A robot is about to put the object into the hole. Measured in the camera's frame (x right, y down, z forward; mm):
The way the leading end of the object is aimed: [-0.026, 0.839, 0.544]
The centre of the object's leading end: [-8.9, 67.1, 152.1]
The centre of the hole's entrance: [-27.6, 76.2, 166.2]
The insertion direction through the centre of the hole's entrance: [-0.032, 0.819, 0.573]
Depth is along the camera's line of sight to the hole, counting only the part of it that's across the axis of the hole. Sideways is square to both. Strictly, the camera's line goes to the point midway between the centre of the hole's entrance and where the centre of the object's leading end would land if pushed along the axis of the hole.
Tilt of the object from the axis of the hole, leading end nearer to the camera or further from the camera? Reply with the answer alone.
Nearer
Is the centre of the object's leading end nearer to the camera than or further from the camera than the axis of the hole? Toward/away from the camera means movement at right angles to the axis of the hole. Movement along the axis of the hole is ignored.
Nearer
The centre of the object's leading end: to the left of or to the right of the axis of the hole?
Right
